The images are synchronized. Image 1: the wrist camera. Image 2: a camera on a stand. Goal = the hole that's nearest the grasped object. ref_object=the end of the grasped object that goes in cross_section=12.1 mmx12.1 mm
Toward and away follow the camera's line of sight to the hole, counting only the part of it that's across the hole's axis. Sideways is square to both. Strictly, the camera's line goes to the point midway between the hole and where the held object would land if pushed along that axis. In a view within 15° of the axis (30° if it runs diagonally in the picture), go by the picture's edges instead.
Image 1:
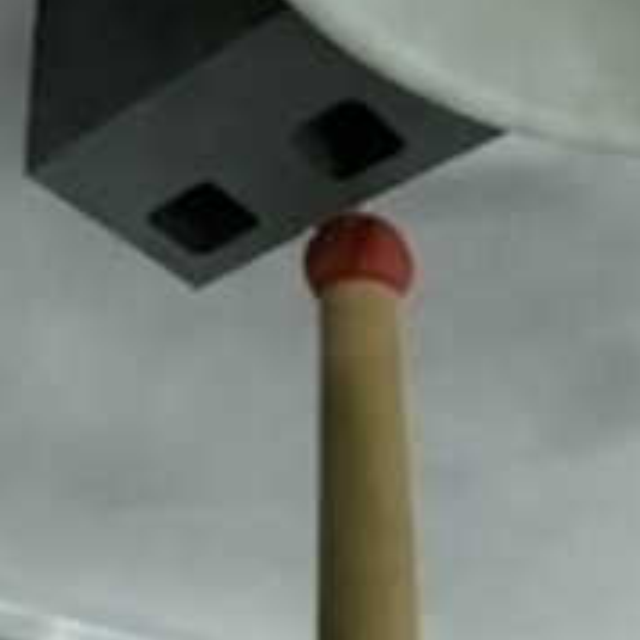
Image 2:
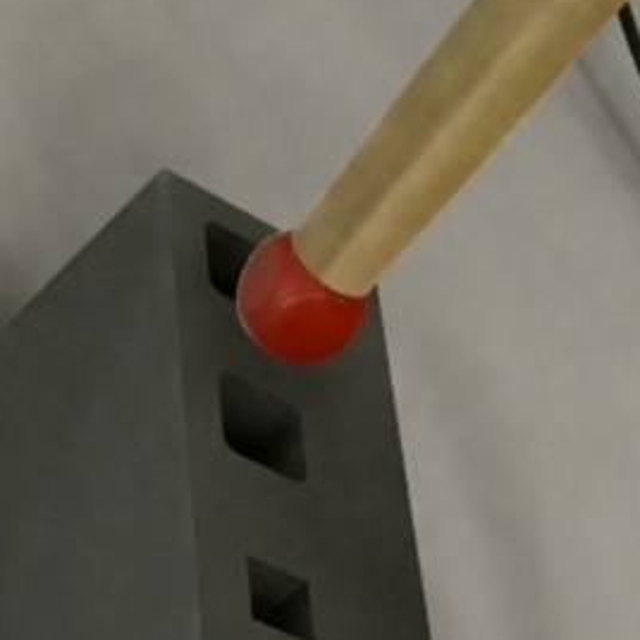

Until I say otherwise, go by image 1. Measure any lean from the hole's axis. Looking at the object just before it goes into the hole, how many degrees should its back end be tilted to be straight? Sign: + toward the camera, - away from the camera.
+7°
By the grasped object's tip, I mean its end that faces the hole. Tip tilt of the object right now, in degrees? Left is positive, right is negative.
-2°
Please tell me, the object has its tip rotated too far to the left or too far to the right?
Too far to the right.
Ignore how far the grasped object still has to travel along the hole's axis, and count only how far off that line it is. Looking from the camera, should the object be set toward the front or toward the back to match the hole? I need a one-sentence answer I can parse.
It should be set toward the front.
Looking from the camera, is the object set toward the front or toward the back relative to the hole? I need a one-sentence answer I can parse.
It is set toward the back.
